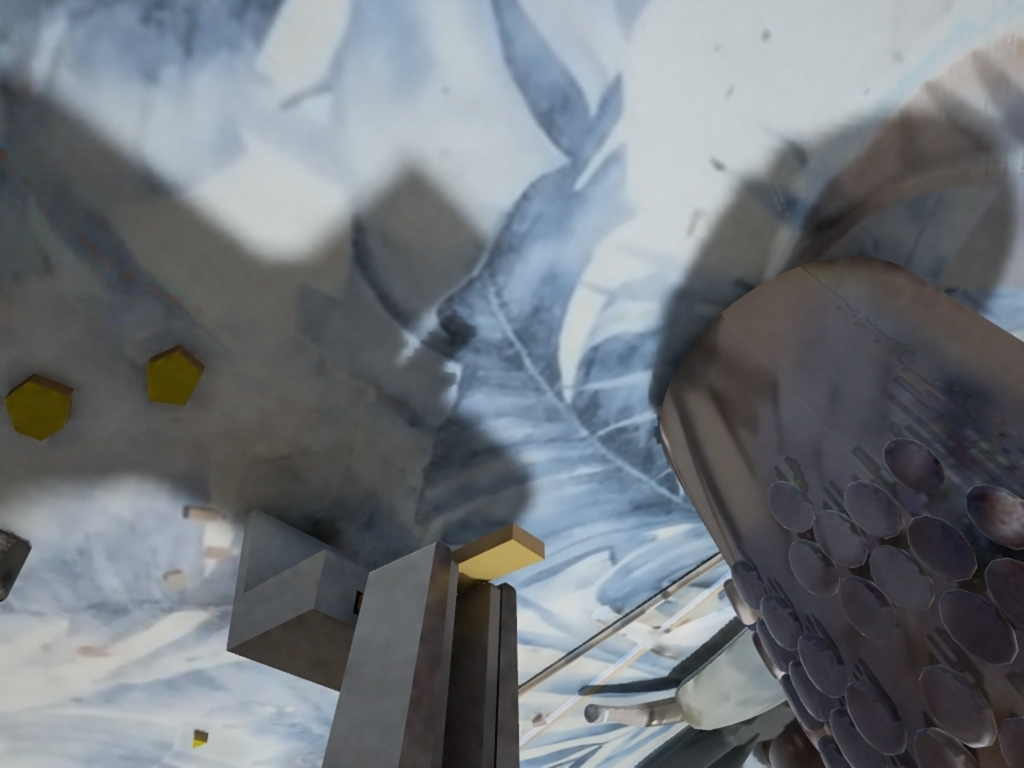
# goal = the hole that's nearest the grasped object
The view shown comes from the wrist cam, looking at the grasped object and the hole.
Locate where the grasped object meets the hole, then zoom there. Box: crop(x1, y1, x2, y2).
crop(300, 560, 420, 680)
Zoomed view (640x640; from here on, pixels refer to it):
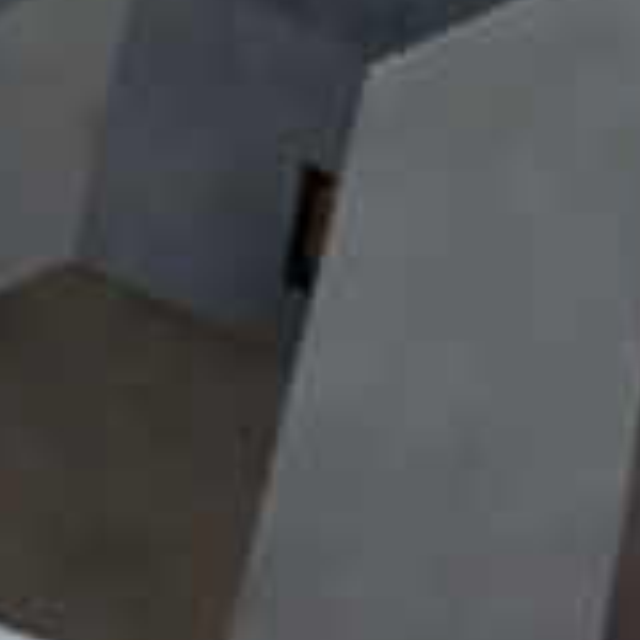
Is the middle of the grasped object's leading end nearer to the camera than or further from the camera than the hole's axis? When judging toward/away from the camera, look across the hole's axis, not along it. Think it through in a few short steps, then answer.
Leading end at (378, 266), hole at (388, 265)
Gap along the axis ≈ 2.7 mm
Pushed straight in, it lands at (336, 285)
Its miss has a component of 56.0 px nearer to the camera
Scale that way ≈ 17.93 px/mm
Offset = 56.0 / 17.93 = 3.1 mm
Answer: Nearer
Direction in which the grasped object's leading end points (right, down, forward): [-0.76, 0.44, 0.48]
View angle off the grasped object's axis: 43 degrees
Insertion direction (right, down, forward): [-0.76, 0.46, 0.47]
